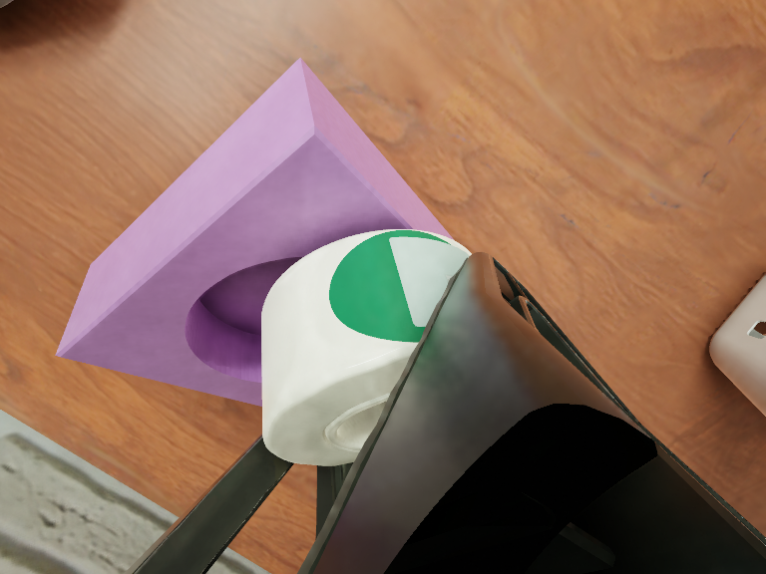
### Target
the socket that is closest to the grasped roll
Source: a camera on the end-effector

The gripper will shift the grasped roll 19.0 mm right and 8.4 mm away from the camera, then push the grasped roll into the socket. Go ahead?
Not yet. That move goes the wrong way. Move the grasped roll 19.0 mm left and 8.4 mm away from the camera. Then push it straight in.
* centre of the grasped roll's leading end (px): (376, 310)
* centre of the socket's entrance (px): (303, 332)
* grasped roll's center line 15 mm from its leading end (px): (389, 364)
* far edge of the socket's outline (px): (317, 379)
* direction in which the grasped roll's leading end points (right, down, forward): [-0.21, -0.76, 0.62]
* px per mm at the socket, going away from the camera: 2.2
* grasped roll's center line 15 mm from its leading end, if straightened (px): (390, 363)
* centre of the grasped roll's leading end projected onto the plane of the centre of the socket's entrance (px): (373, 300)
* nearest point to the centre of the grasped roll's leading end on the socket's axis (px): (304, 342)
